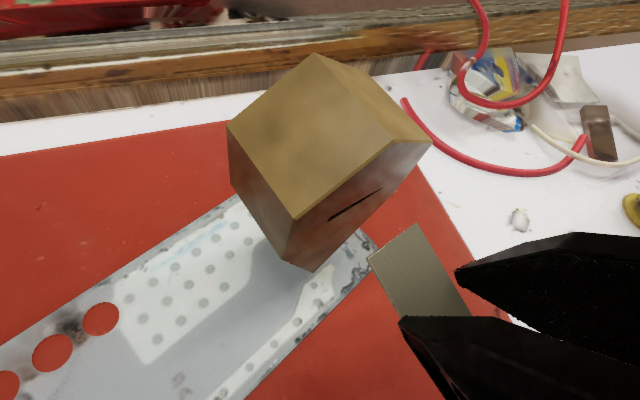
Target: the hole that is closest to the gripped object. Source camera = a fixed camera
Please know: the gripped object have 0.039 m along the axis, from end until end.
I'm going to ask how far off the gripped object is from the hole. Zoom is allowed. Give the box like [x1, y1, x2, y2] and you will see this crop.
[260, 110, 490, 340]
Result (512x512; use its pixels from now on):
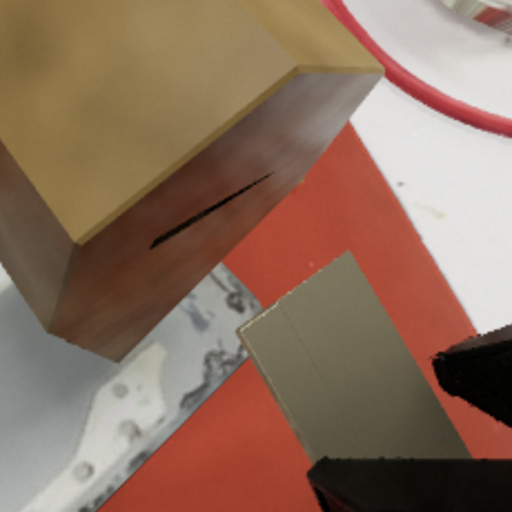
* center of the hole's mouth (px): (216, 206)
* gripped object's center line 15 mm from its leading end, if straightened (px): (380, 393)
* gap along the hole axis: 14 mm
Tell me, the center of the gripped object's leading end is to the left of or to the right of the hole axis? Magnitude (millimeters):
1 mm right
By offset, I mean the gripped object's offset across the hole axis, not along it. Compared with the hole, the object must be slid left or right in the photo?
Left
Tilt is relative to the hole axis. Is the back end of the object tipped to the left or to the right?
left
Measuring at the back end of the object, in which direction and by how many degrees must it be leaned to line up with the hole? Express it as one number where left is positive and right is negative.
-9°
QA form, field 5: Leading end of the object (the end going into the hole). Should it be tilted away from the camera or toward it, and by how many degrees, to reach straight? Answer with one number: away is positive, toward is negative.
14°
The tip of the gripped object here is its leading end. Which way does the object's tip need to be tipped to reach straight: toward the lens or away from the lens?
Away from the lens, by 14°.
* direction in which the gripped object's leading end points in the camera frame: [-0.50, -0.86, 0.04]
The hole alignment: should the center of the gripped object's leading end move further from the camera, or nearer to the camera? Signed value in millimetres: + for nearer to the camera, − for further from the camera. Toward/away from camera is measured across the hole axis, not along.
-1
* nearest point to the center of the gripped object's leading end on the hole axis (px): (287, 294)
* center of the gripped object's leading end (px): (295, 288)
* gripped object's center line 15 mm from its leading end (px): (359, 397)
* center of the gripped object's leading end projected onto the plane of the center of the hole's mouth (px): (222, 198)
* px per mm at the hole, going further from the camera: 1.7
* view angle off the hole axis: 77°
